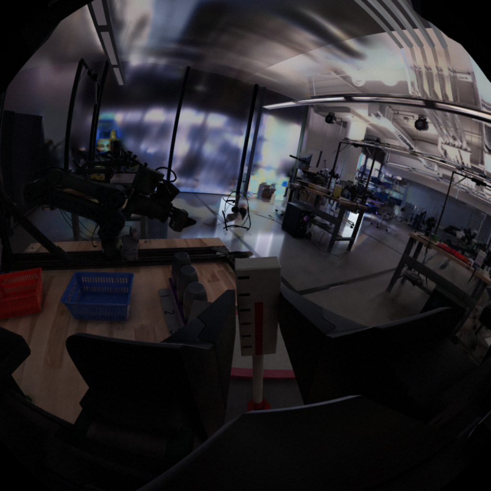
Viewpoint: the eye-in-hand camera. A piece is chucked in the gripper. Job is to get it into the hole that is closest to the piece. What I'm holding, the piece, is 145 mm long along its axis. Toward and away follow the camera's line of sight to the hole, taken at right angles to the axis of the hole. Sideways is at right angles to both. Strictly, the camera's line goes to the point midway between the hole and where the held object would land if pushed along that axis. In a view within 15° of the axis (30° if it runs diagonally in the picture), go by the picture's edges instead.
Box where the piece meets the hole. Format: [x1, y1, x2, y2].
[210, 350, 310, 450]
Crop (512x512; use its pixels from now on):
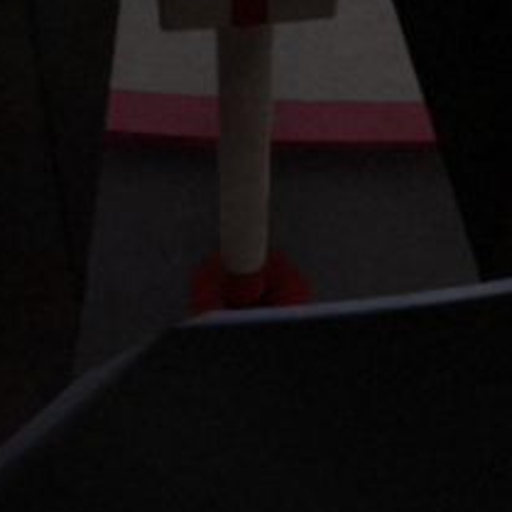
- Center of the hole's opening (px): (249, 294)
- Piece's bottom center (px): (243, 296)
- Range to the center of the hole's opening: 21.5 cm
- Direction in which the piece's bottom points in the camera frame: [0.04, 0.92, 0.38]
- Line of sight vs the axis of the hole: 27 degrees
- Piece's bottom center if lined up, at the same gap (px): (258, 280)
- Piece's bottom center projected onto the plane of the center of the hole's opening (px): (234, 309)
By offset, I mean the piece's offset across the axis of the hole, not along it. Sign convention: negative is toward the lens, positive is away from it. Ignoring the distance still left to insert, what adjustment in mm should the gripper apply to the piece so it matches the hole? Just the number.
4
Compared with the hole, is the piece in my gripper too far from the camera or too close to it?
It's too close to the camera.
